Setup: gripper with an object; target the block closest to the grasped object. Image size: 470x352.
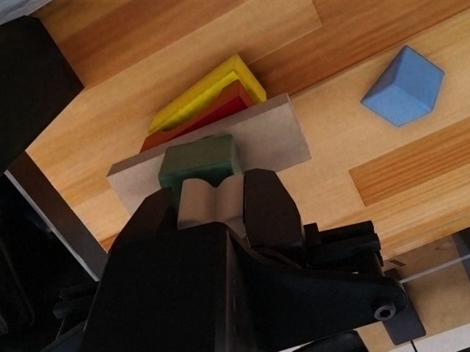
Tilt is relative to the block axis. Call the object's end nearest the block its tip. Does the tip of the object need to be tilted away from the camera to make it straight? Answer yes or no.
yes
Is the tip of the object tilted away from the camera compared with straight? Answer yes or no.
no
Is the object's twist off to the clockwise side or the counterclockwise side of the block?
clockwise
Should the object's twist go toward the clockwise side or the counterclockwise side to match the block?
counterclockwise
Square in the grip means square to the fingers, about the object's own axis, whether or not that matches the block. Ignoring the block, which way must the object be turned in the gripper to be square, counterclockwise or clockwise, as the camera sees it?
It must be turned counterclockwise in the gripper.
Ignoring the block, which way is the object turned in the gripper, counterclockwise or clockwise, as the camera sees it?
It's turned clockwise in the gripper.
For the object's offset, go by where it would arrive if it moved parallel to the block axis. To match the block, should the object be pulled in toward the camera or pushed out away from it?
Pushed out
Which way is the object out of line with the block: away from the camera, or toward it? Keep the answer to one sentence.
It is out of line toward the camera.
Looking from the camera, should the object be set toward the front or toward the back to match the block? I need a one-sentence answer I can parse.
It should be set toward the back.
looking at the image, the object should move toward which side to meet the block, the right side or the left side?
the left side
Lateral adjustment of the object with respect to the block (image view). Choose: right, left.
Left
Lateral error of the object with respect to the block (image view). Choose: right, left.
Right
